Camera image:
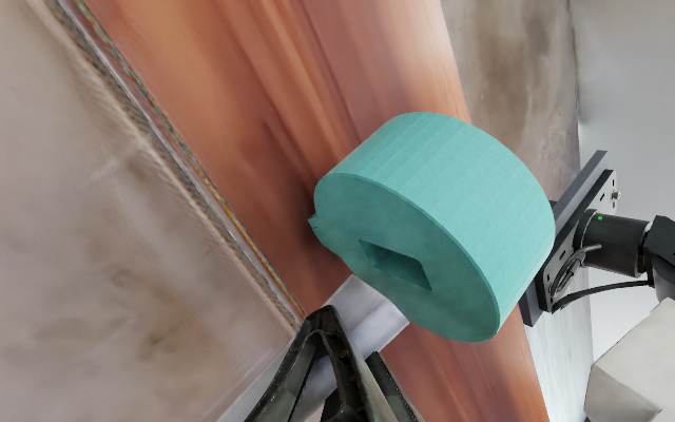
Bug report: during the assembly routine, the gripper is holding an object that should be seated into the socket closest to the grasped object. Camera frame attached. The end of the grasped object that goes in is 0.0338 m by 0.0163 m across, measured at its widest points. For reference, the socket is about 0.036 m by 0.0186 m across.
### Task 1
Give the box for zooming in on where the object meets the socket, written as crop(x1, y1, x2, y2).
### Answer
crop(220, 192, 450, 422)
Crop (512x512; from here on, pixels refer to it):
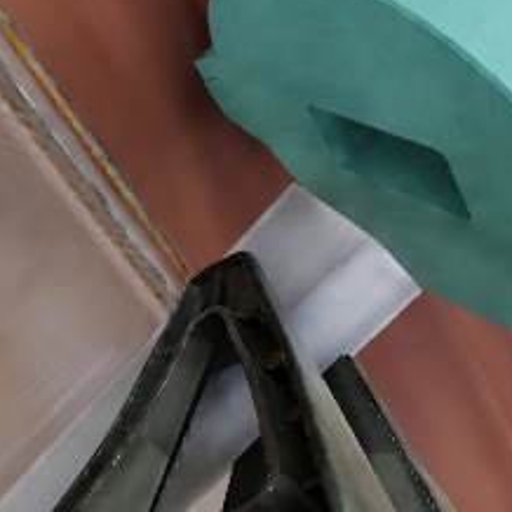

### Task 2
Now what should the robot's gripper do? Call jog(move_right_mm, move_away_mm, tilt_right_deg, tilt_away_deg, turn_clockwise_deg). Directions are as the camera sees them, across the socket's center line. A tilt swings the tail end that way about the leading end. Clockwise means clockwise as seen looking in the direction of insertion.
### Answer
jog(-4.7, -9.3, 1, -13, 9)
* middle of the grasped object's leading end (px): (353, 232)
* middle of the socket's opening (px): (384, 159)
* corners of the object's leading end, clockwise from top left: (290, 178), (377, 241), (426, 294), (333, 225)
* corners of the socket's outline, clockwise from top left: (303, 102), (443, 152), (474, 222), (337, 165)
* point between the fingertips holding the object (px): (264, 300)
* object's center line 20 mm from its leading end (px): (283, 310)
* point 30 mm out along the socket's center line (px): (281, 274)
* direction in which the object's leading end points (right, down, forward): [0.69, -0.70, 0.18]
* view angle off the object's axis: 84.4°
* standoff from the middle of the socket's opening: 12.0 mm
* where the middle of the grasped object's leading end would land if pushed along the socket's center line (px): (390, 189)
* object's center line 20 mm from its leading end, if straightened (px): (286, 309)
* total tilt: 13.1°
